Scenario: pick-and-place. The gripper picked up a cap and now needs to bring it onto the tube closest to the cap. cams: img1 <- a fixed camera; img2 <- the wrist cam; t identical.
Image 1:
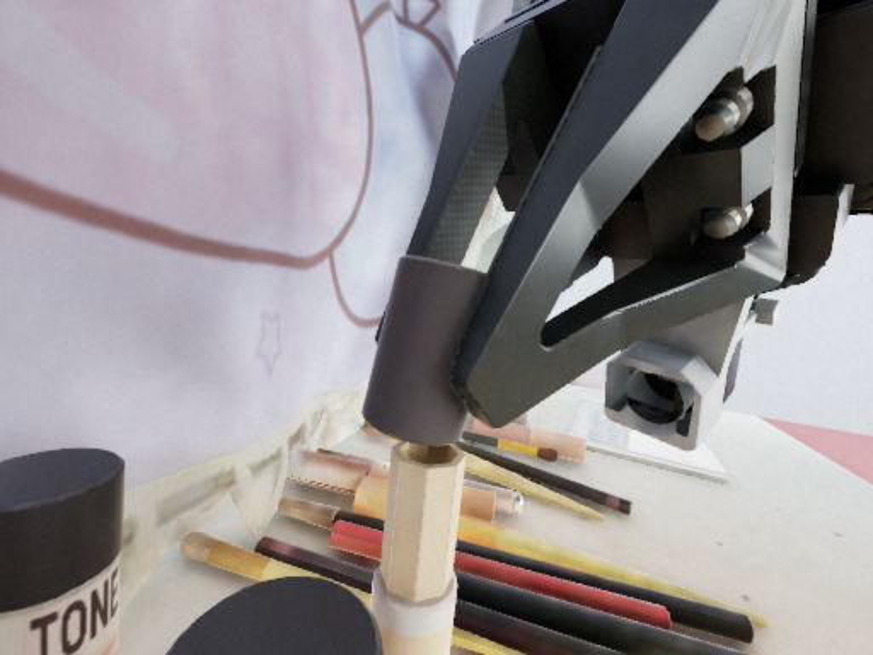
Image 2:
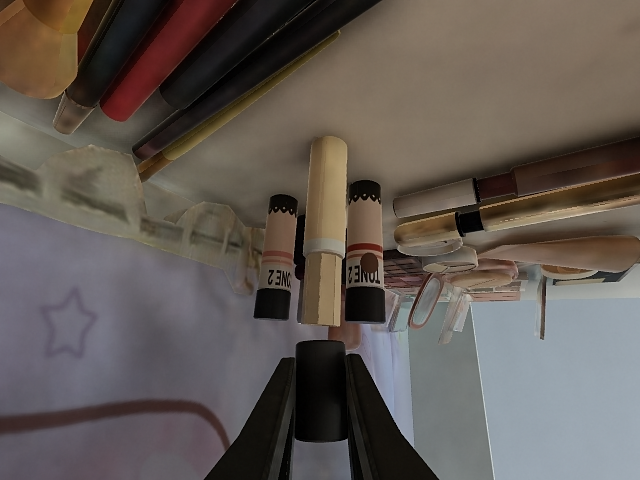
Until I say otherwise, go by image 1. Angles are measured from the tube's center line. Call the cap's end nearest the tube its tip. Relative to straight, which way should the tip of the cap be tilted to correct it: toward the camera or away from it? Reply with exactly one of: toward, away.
away
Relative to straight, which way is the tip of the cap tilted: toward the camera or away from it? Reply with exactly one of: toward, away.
toward
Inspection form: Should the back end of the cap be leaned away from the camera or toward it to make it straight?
The back end should be leaned 2° toward the camera.
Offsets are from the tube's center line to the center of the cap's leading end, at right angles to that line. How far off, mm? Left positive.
3.8 mm
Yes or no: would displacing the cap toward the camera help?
No
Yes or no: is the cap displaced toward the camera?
Yes
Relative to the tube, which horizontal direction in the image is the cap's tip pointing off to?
Left
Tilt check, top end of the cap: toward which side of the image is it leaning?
Right
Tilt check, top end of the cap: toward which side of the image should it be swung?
Left
